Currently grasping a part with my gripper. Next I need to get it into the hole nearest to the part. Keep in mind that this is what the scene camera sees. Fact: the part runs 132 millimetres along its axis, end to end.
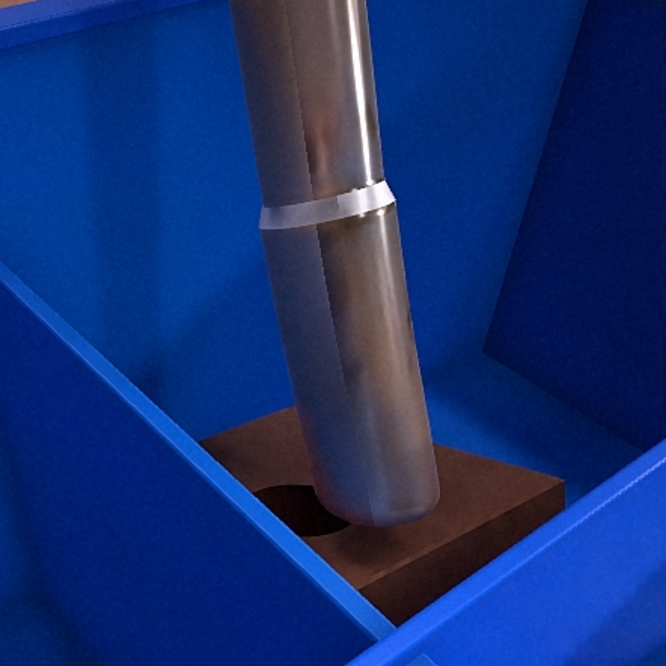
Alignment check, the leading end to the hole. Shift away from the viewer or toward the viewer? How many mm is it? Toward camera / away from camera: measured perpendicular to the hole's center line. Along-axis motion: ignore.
away, 15.7 mm

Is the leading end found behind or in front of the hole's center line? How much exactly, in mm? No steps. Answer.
in front, 15.7 mm

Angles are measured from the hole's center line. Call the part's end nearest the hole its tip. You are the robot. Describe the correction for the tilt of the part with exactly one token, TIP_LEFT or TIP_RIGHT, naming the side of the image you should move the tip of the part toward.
TIP_LEFT

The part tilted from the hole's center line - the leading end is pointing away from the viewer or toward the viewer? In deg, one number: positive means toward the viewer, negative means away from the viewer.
-1
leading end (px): (377, 503)
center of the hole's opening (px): (295, 509)
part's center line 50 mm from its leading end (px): (322, 167)
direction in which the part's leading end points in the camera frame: [0.23, 0.90, 0.37]
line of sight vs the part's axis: 63°
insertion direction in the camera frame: [0.17, 0.91, 0.37]
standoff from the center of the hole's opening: 7.1 mm
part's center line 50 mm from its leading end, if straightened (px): (345, 162)
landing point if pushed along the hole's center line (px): (380, 544)
